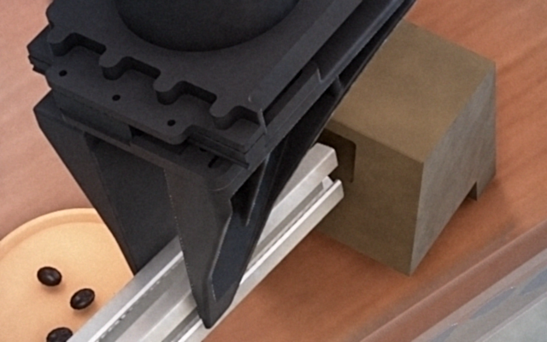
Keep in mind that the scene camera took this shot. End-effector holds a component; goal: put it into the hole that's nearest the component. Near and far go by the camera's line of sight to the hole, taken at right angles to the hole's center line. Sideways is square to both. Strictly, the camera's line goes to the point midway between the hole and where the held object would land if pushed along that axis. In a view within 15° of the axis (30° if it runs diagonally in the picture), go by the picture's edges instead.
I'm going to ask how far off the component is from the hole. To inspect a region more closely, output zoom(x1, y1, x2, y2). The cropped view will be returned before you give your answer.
zoom(240, 70, 400, 230)
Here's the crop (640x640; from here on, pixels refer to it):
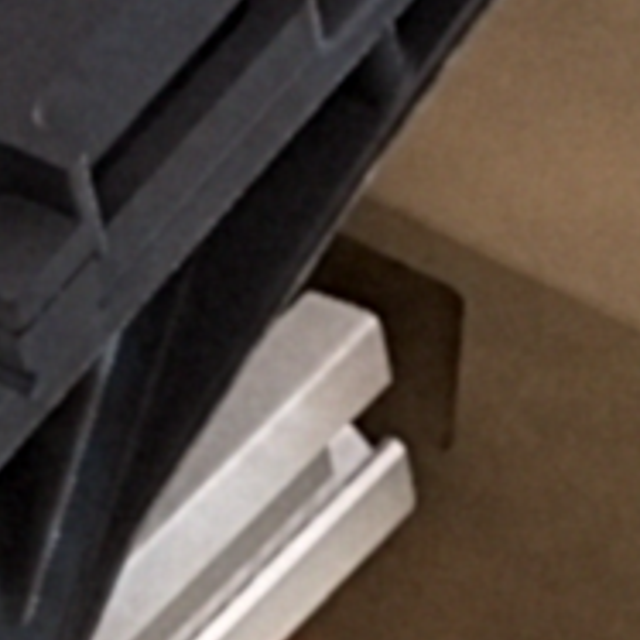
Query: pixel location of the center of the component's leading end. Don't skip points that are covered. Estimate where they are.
x=294, y=378
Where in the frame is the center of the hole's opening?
x=342, y=318
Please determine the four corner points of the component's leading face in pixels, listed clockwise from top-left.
x=171, y=243, x=377, y=315, x=416, y=513, x=213, y=438
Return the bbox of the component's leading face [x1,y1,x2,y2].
[171, 243, 416, 513]
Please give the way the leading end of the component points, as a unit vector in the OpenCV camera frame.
[0.60, -0.59, 0.54]
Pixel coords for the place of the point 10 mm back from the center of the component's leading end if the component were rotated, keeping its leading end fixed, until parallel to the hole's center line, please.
x=231, y=461
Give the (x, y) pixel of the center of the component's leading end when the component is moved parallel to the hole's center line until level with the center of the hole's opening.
x=341, y=316
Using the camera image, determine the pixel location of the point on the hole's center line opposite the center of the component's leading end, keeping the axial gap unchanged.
x=295, y=379
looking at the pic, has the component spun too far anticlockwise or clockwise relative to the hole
anticlockwise
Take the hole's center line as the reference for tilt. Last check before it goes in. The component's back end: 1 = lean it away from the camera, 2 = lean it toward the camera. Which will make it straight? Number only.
1
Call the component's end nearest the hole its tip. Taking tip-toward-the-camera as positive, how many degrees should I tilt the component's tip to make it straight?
2 degrees
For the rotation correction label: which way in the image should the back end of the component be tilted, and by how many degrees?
Right, 7°
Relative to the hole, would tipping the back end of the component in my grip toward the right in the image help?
Yes
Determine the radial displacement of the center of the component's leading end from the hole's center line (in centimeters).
0.0
